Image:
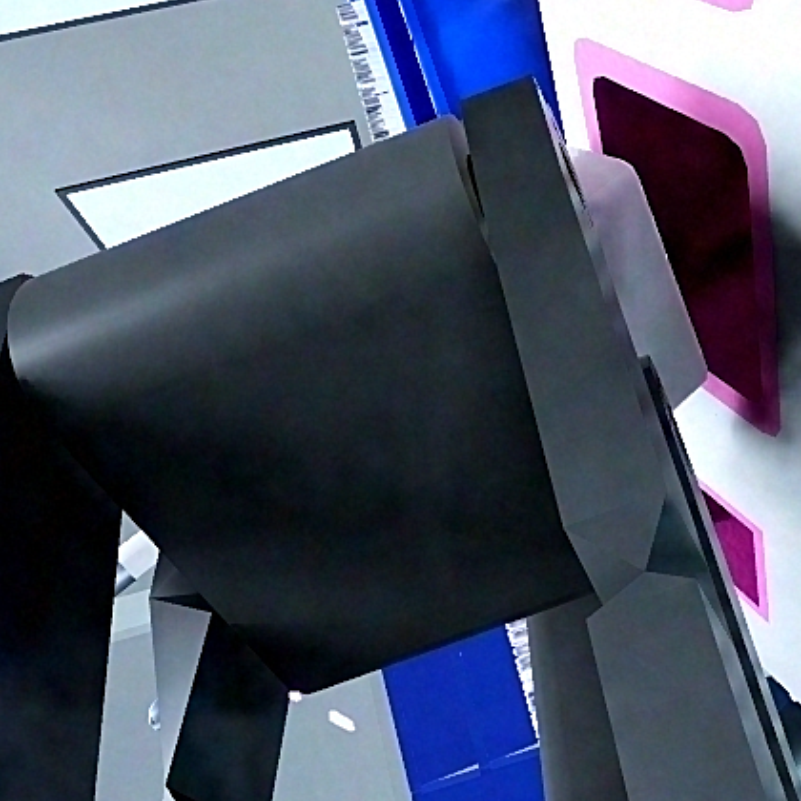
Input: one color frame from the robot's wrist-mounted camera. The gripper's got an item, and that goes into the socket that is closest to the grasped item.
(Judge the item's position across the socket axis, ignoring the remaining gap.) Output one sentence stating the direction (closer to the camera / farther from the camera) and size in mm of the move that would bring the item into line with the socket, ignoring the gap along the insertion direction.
Move it 7.1 mm closer to the camera.

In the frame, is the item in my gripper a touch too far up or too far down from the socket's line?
up

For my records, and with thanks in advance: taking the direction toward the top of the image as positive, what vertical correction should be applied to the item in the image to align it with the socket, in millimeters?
-2.7 mm

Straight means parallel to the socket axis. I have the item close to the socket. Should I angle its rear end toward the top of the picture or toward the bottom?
Top

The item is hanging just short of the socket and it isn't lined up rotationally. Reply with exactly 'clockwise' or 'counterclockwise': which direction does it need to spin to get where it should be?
clockwise

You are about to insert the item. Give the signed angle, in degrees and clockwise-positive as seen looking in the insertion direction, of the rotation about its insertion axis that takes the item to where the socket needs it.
+8°
